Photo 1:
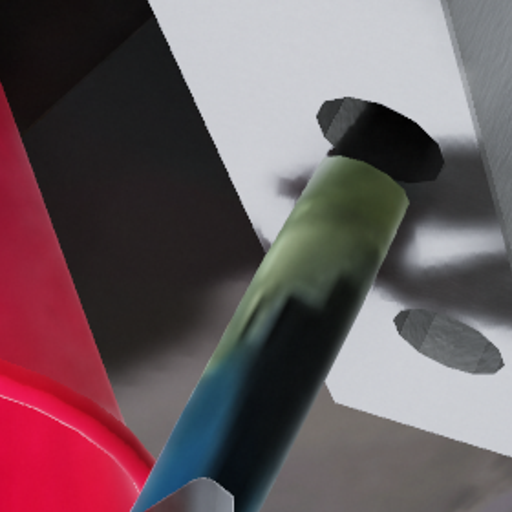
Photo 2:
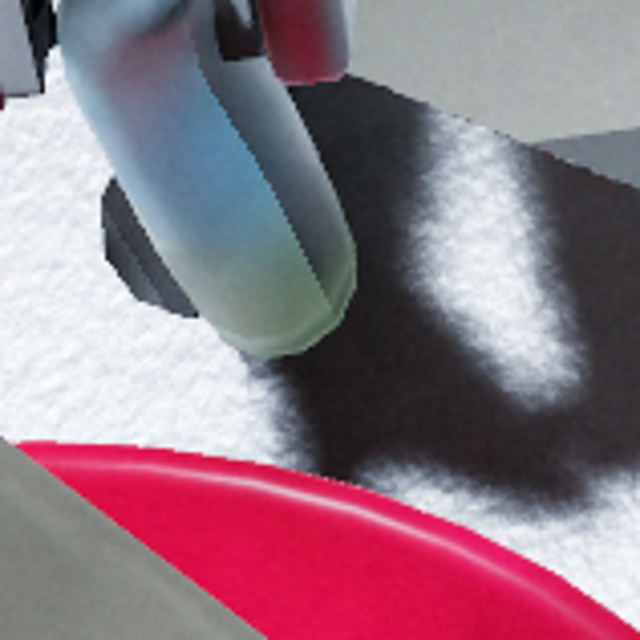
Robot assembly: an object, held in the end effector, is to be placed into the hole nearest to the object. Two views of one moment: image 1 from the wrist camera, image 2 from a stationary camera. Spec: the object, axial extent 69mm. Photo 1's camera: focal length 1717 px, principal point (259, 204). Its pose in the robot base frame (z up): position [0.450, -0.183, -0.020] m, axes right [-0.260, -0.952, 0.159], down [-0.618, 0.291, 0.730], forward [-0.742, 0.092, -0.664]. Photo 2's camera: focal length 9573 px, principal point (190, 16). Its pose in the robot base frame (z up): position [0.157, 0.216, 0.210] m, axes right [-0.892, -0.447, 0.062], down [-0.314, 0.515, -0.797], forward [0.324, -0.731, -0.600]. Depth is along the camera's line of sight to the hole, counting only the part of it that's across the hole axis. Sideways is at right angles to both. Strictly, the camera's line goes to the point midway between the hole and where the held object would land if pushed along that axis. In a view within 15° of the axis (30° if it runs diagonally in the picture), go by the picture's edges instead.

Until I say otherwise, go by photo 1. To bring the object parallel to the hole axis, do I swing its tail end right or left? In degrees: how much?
0°
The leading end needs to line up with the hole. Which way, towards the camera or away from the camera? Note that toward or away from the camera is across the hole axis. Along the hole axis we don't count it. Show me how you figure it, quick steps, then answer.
Photo 1: leading end at (363, 184), hole at (380, 141)
Photo 2: leading end at (277, 277), hole at (208, 210)
Let g be the gap along the axis, d the offset away from photo 1's camera, and s the offset to the right in photo 1
s ≈ 0.5 mm
In photo 1 it looks 4.4 mm out along the axis: 0.87 g + 0.5 d = 4.4
In photo 2 it looks -5.3 mm out along the axis: 0.34 g - 0.93 d + 0.15 s = -5.3
Solving: g = 1.4 mm, d = 6.3 mm
So: Towards
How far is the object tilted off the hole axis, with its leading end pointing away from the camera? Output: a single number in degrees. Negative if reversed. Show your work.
Leading end at (363, 184)
30 mm back along its center line: (224, 452)
If it were straight, that would be at (227, 448)
The difference has a component of 6.0 px away from the camera
At about 3.53 px/mm, that's 6.0 / 3.53 = 1.7 mm
Its tail end leans asin(1.7 / 30) = 3° that way, so its leading end points towards the camera
So: -3
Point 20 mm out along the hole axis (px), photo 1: (290, 315)
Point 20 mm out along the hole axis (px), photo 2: (147, 104)
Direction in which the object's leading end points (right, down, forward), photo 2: [0.14, 0.27, 0.95]
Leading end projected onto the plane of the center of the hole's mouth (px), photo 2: (281, 285)
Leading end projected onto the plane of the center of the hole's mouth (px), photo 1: (369, 172)
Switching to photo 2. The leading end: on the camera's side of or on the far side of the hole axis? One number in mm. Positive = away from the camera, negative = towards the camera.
-6.1
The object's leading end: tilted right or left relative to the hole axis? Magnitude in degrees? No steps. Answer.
0°
